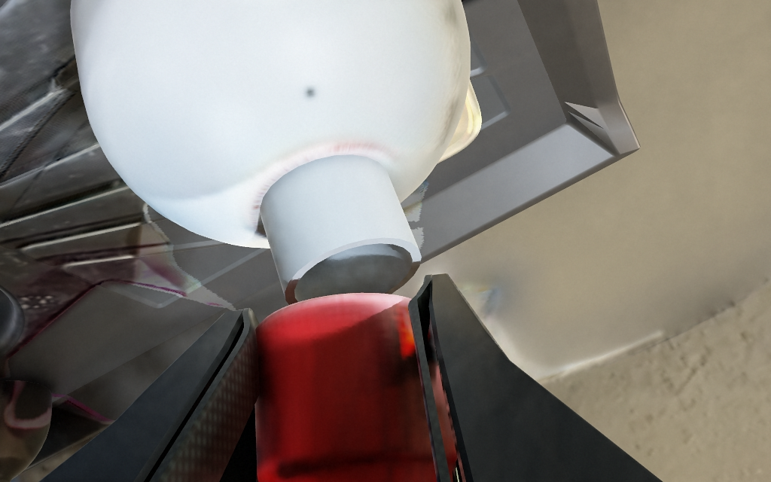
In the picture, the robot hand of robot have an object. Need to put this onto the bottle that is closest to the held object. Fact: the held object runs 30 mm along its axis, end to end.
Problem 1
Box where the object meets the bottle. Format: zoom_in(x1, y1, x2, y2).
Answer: zoom_in(120, 62, 540, 482)
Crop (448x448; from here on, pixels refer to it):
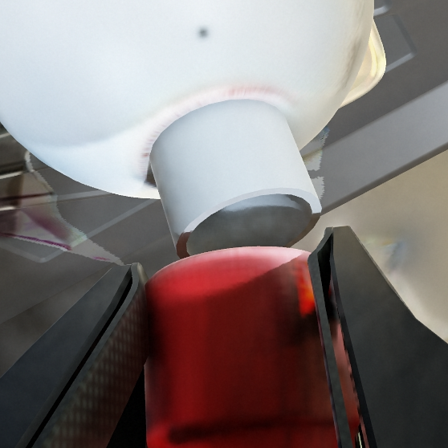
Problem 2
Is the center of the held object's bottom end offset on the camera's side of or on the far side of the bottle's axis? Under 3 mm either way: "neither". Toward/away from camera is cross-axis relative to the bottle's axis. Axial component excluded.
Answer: neither
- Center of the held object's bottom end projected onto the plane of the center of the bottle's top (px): x=227, y=237
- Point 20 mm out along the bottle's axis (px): x=293, y=354
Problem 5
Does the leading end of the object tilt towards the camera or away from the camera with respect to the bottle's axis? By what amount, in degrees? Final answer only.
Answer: Towards, 3.9°
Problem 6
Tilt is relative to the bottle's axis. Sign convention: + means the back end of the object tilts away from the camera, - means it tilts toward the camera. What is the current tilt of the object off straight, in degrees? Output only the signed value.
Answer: +3.9
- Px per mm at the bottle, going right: 6.8
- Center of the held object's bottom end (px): x=241, y=279
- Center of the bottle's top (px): x=250, y=231
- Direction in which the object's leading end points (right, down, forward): [-0.11, -0.90, 0.43]
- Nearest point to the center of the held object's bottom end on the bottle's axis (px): x=265, y=273
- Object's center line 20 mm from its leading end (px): x=254, y=422
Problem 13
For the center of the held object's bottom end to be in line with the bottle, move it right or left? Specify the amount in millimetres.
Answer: Right, 3.5 mm
